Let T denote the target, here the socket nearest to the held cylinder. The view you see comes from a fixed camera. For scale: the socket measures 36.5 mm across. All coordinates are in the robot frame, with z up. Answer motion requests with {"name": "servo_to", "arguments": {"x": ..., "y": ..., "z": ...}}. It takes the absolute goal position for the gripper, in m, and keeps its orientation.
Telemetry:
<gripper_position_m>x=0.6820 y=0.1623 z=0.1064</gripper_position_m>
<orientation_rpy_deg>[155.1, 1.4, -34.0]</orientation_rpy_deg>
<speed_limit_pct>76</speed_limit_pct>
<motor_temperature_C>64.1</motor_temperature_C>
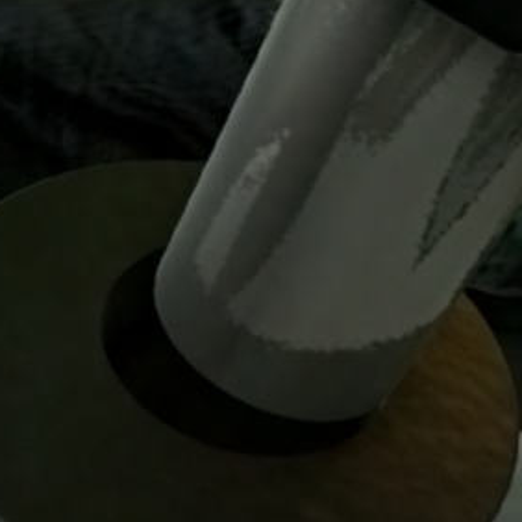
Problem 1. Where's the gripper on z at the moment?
0.1064 m
